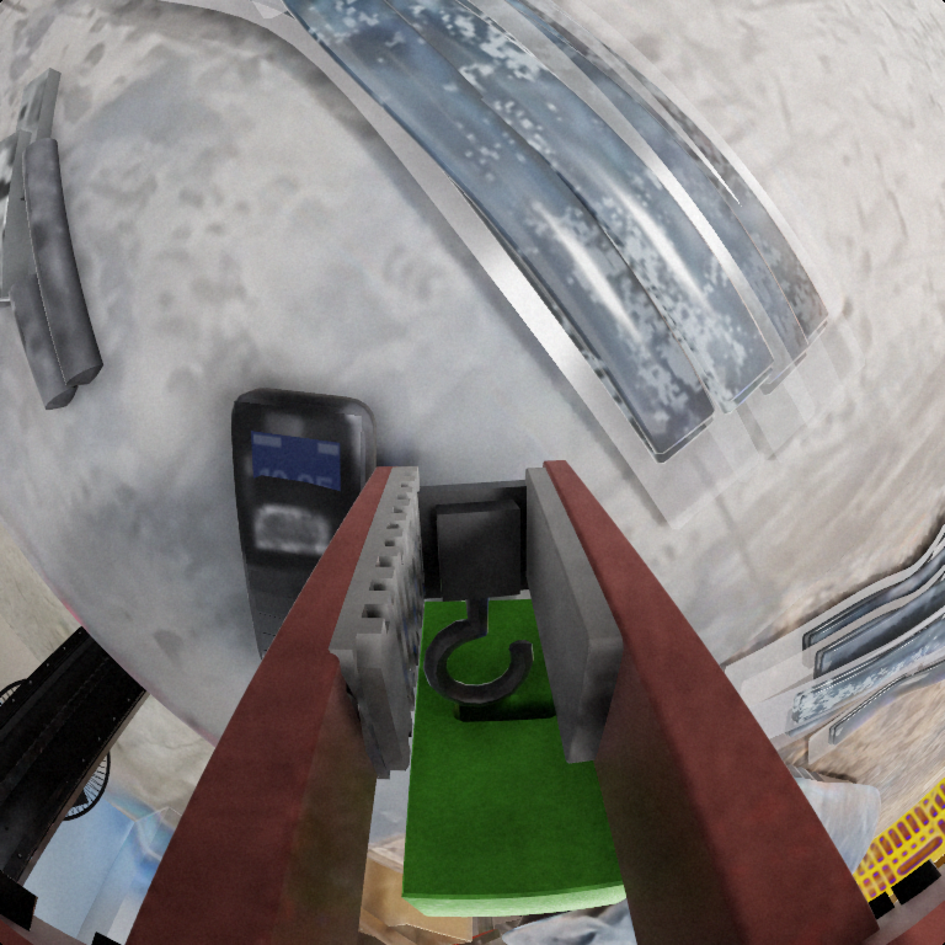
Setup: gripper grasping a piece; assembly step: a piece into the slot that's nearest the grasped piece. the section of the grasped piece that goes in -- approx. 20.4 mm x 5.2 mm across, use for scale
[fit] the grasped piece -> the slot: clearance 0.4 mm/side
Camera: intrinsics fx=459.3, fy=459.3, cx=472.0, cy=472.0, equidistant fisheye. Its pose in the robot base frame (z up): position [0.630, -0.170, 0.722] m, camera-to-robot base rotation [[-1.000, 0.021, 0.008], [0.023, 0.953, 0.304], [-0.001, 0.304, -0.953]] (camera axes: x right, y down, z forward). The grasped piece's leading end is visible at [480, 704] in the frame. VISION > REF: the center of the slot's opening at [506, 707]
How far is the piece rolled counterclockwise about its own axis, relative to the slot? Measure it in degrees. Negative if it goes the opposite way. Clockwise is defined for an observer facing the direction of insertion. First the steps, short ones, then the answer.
Across its leading end, its midline runs from [454, 706] to [506, 701]
Matched to the slot, that would run from [454, 704] to [506, 703]
So it's rolled about 7° counterclockwise
Final answer: 7

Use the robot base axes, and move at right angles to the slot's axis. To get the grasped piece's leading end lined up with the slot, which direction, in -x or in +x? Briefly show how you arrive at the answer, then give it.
Move right ≈ 5.0 mm, along [-1.00, 0.01, 0.05]
Move away from the camera ≈ 0.3 mm, along [-0.05, -0.21, -0.98]
x: 5.0 × -1.0 + 0.3 × -0.05 = -5.0 mm
Final answer: -x

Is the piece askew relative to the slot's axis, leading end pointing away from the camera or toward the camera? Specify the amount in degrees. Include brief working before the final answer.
If it were straight, the piece would be seen about 31° from end-on
It's seen about 48° from end-on
Its rear end leans 48 - 31 = 17° away from the camera, so its leading end points toward the camera
Final answer: toward, 17°

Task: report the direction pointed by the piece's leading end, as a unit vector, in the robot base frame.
[-0.01, 1.00, 0.08]

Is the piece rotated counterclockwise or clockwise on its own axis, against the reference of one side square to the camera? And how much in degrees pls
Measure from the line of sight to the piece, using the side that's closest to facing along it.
counterclockwise, 7°

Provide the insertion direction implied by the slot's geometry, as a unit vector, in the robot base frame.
[0.00, 0.98, -0.21]

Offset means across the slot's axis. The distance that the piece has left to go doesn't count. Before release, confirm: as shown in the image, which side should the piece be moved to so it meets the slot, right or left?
Right

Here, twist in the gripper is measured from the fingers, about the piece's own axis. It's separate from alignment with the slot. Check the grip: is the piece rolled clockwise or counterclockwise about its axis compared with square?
counterclockwise

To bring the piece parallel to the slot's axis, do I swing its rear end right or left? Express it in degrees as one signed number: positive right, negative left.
1

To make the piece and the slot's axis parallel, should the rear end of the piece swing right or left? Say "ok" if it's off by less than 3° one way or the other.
ok

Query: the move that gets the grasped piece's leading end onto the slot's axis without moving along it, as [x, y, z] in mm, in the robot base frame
[-5.0, 0.0, 0.0]

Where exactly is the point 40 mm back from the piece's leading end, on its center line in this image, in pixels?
[473, 507]

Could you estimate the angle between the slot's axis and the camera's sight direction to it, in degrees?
31°

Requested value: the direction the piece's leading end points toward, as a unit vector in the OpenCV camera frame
[0.03, 0.97, 0.23]

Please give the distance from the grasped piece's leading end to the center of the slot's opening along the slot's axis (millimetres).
1.7 mm

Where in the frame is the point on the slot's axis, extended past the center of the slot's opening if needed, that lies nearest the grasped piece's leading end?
[506, 703]

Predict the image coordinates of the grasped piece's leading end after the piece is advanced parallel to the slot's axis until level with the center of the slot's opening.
[480, 708]

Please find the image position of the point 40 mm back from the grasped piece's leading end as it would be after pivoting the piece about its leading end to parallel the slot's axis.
[477, 545]
